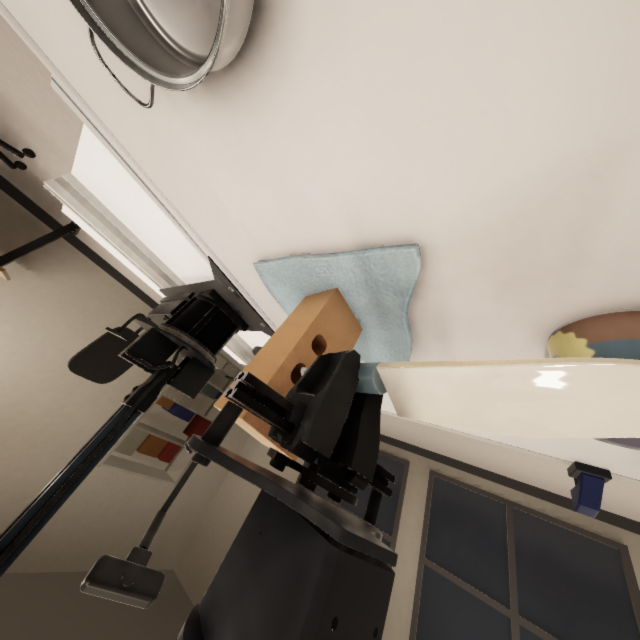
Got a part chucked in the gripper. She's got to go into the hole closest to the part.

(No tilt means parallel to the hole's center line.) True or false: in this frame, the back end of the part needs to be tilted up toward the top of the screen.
False

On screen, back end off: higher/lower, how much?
Higher, 3°

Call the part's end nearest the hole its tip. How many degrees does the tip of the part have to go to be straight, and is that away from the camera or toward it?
9°, toward the camera

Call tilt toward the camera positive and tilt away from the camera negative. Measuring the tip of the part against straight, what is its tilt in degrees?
-9°
